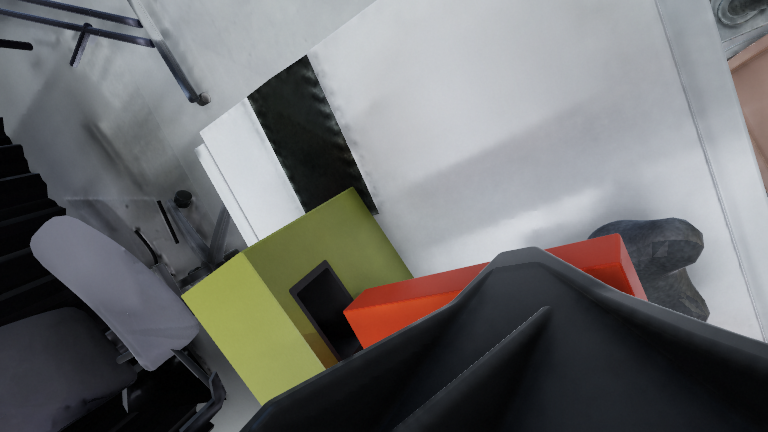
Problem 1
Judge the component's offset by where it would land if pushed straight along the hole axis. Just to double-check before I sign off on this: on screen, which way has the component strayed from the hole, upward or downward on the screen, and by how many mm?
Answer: Downward, 11 mm

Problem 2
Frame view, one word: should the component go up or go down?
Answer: up

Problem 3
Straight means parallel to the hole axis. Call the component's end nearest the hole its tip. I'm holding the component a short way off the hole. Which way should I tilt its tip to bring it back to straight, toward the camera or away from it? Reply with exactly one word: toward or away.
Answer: toward

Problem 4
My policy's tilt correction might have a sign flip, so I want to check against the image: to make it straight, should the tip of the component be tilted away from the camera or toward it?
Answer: The tip should be tilted toward the camera.

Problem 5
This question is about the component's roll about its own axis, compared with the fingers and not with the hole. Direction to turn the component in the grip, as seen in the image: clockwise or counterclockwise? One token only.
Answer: counterclockwise

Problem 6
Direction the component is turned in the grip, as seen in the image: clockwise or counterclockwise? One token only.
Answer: clockwise

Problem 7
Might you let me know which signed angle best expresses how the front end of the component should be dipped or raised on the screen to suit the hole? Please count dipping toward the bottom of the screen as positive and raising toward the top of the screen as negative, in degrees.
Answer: +9°

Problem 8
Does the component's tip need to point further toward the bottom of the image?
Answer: Yes

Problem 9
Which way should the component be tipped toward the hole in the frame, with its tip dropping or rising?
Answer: dropping

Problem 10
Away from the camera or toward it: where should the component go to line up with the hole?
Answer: Toward it

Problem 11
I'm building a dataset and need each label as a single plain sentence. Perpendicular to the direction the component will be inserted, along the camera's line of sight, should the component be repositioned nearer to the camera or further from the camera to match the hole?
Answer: It should be repositioned nearer to the camera.
